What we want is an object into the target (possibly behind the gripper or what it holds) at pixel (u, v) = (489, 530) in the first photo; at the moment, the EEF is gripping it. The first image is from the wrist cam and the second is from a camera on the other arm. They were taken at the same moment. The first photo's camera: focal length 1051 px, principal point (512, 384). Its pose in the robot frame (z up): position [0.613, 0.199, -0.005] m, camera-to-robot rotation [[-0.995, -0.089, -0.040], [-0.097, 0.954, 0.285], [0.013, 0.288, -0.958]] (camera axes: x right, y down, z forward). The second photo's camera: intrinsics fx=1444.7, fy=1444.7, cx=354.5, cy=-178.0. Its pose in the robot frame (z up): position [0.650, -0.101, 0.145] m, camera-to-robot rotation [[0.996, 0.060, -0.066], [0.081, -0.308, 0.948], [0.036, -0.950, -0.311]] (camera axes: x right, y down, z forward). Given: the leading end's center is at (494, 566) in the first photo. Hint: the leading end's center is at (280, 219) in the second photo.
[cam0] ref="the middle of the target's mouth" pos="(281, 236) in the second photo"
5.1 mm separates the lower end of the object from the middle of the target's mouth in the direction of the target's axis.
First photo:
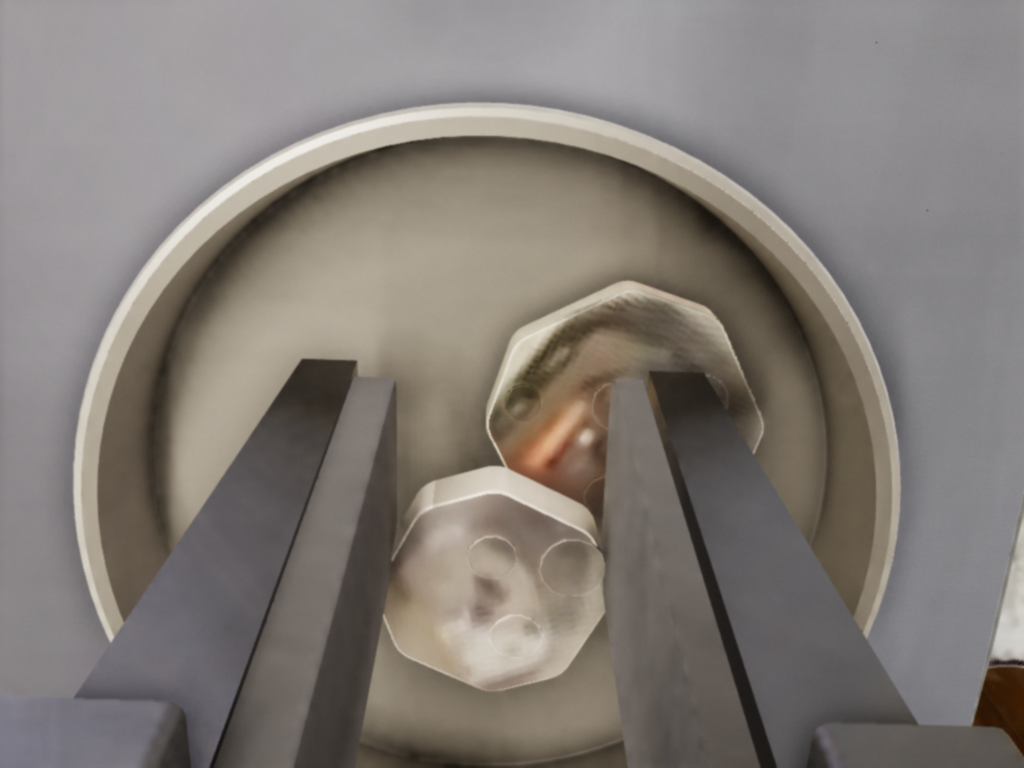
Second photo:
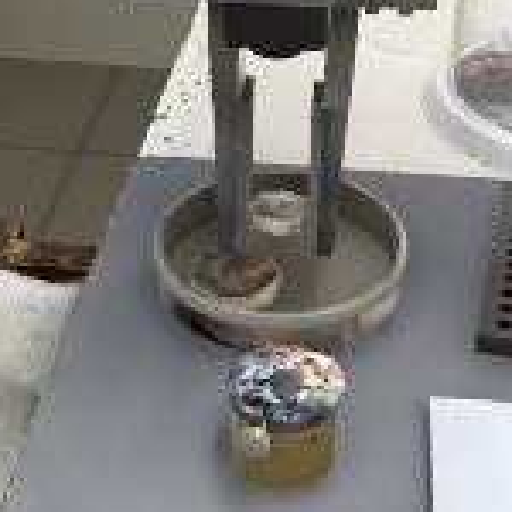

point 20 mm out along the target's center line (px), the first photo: (486, 661)
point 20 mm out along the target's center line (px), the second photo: (282, 172)
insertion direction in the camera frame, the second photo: [-0.04, 0.95, 0.31]
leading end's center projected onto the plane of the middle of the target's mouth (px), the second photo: (280, 235)
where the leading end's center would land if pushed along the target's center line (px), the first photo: (494, 538)
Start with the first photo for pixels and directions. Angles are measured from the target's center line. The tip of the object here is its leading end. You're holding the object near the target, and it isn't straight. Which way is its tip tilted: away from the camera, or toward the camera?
toward
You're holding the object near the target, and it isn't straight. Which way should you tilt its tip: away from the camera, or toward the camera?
away
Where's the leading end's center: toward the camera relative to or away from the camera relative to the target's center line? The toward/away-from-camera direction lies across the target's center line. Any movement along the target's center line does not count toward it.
away
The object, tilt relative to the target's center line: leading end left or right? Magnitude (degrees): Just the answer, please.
right, 1°
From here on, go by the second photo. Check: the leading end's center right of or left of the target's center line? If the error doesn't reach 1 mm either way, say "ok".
ok
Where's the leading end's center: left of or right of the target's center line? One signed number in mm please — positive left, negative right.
0
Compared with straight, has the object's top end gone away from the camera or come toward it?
Away
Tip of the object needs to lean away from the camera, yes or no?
Yes
